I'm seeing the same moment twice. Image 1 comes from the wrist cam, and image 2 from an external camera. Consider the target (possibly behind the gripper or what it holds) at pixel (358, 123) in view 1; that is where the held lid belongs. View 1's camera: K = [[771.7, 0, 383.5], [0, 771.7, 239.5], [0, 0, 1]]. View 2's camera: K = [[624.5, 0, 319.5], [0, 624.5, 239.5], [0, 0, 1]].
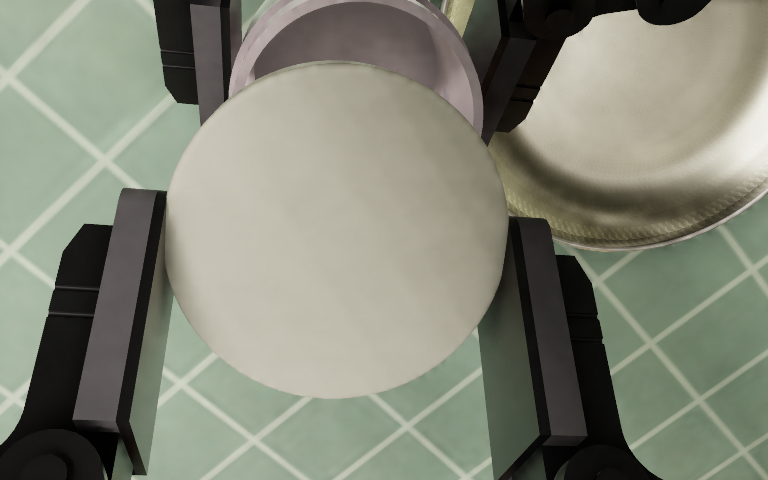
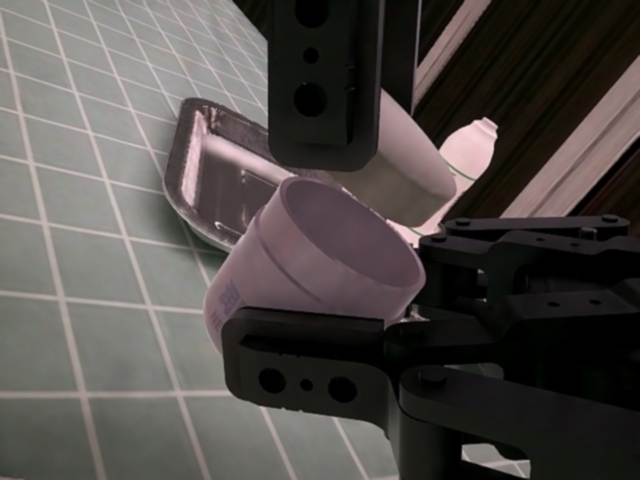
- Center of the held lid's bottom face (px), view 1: [335, 223]
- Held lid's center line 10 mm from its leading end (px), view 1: [339, 239]
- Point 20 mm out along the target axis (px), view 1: [367, 159]
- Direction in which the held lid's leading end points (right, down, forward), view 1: [-0.12, -0.26, 0.96]
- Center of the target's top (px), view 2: [354, 230]
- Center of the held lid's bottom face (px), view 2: [351, 148]
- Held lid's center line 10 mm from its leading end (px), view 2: [379, 120]
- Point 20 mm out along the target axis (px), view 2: [399, 169]
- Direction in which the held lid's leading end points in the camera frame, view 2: [-0.66, 0.63, 0.41]
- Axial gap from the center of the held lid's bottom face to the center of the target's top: 16.1 mm
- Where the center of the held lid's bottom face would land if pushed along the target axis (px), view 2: [318, 197]
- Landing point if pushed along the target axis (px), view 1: [332, 188]
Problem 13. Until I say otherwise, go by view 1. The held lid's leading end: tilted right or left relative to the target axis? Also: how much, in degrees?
Left, 2°
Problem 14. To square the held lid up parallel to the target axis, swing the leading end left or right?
Right
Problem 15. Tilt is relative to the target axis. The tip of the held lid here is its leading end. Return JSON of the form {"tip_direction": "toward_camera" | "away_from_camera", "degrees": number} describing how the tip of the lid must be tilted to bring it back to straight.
{"tip_direction": "toward_camera", "degrees": 10}
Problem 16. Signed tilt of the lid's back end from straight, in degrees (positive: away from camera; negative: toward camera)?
-10°
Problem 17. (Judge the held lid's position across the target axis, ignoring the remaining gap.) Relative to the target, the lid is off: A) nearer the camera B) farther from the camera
B
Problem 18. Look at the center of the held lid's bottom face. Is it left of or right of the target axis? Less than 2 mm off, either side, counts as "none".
Left
